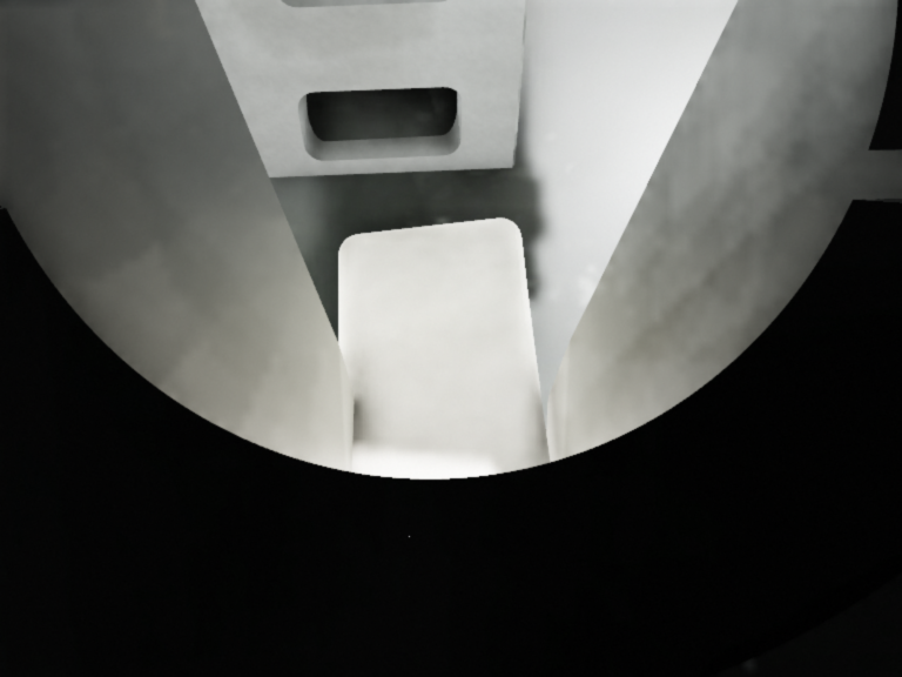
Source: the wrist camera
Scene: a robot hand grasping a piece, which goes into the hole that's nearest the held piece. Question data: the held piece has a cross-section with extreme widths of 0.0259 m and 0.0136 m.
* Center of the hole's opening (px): x=381, y=125
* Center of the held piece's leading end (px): x=431, y=243
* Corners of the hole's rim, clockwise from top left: x=293, y=92, x=462, y=86, x=461, y=155, x=307, y=161
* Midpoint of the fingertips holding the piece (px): x=444, y=435
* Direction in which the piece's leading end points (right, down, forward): [-0.07, -0.89, 0.46]
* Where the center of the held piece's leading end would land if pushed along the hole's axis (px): x=424, y=115
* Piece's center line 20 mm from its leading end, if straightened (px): x=437, y=358
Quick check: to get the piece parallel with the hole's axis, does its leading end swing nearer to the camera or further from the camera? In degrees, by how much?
8 degrees further
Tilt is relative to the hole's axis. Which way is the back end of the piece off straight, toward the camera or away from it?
Away from the camera, by 8°.
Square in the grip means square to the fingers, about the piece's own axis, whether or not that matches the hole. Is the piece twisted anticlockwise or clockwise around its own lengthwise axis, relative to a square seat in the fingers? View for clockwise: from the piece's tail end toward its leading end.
Anticlockwise
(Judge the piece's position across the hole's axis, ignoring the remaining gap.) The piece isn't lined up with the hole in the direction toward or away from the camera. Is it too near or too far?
Too near
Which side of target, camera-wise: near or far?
Near.
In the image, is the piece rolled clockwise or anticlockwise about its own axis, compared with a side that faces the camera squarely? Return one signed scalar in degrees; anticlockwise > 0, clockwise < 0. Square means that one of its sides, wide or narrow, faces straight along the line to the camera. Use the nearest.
5
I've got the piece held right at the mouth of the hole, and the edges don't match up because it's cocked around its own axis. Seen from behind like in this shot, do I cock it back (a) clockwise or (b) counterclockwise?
a
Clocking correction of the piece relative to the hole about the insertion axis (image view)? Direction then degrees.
CW 7 deg
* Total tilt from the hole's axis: 8 degrees
